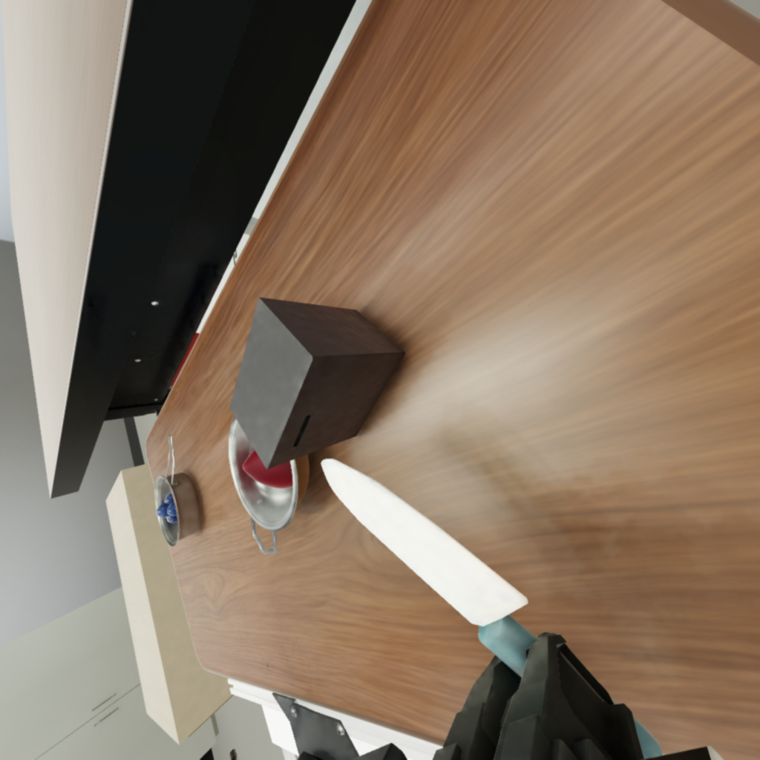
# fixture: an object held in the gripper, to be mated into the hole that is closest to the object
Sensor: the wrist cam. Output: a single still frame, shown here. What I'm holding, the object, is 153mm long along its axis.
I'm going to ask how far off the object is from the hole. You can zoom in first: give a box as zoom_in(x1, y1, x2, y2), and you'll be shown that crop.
zoom_in(180, 310, 630, 760)
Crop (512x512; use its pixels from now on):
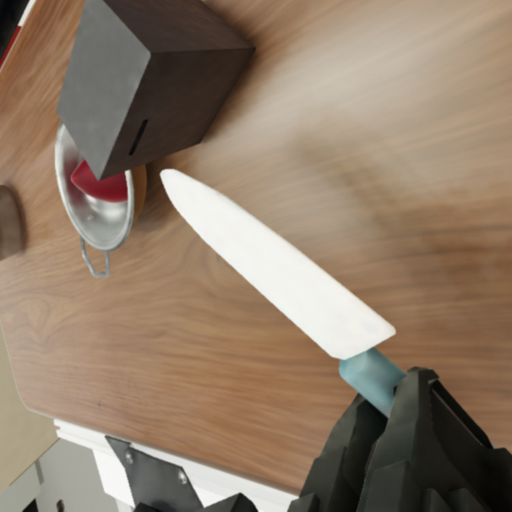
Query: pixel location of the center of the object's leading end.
(161, 171)
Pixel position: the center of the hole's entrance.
(138, 138)
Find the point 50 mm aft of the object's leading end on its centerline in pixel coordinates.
(273, 270)
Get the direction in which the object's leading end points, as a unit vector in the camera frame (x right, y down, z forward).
[-0.78, -0.59, 0.21]
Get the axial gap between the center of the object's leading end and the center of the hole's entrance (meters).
0.0253 m
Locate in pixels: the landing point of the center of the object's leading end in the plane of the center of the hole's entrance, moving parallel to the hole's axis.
(126, 123)
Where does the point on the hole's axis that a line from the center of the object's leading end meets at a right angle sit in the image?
(170, 182)
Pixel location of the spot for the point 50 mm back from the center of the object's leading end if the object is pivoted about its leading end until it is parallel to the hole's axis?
(255, 300)
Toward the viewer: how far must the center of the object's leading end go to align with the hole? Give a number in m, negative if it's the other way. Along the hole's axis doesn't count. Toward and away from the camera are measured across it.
-0.0158
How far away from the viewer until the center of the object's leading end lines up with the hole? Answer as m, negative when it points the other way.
0.0158
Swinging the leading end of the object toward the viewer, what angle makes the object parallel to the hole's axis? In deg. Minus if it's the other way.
-10.3
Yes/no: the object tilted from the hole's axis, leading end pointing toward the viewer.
yes
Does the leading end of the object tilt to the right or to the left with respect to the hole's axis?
left
